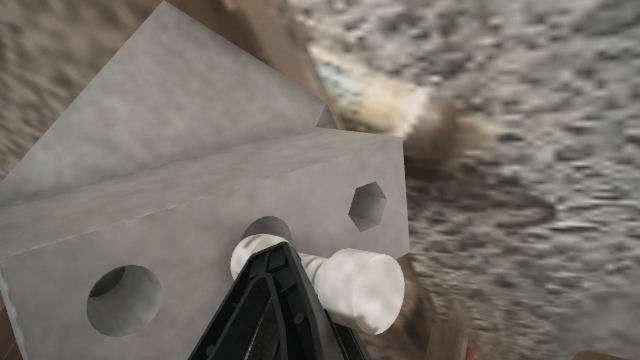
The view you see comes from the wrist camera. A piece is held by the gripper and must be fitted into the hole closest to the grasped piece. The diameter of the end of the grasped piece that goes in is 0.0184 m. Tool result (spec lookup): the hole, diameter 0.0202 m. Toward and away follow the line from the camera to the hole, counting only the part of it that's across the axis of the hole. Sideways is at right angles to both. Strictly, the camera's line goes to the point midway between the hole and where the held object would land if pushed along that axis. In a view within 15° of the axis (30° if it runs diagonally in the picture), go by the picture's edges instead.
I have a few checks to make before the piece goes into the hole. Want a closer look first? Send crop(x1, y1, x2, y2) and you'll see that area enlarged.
crop(150, 20, 490, 360)
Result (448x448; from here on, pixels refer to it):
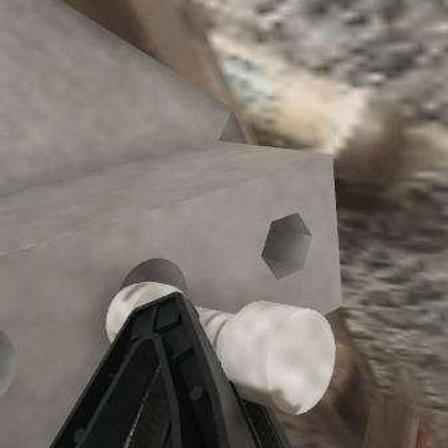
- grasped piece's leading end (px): (135,318)
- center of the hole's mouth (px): (153,298)
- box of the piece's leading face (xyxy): [105, 283, 163, 354]
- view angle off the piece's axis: 37°
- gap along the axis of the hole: 3 mm
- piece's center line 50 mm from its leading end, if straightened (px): (277,395)
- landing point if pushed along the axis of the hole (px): (129,315)
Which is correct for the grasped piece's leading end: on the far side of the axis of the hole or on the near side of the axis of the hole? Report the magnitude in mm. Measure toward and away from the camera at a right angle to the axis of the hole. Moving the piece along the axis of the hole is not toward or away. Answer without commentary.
near side, 4 mm
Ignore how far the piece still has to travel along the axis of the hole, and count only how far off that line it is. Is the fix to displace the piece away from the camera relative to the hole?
Yes
